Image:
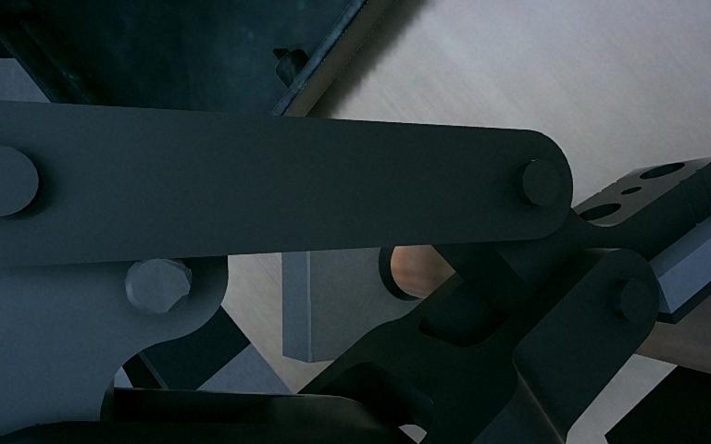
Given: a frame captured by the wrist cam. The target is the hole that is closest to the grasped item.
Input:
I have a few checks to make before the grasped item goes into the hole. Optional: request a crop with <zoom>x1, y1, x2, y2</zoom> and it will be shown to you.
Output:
<zoom>350, 170, 500, 320</zoom>
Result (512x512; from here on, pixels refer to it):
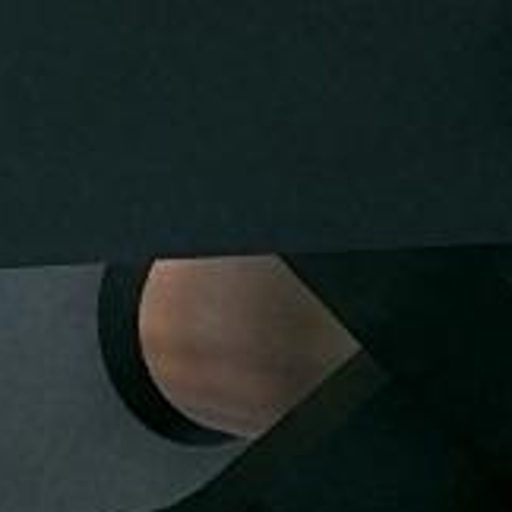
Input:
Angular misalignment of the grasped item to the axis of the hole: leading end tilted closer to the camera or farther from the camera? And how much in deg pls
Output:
farther, 12°
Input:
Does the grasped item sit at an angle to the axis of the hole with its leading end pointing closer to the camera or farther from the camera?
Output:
farther
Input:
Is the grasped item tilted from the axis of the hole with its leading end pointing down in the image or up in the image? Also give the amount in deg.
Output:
up, 6°
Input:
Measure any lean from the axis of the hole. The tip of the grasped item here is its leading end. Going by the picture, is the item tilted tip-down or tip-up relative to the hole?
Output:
tip-up
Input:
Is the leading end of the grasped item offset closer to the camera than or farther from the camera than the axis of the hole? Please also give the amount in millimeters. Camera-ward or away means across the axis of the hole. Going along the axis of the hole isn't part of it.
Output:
farther, 1.7 mm
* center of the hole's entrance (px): (198, 322)
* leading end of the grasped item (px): (232, 319)
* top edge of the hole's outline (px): (184, 201)
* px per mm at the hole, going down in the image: 8.0
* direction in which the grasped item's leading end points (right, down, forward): [-0.33, 0.03, 0.94]
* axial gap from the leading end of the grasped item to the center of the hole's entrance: 4.7 mm
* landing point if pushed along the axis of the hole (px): (209, 322)
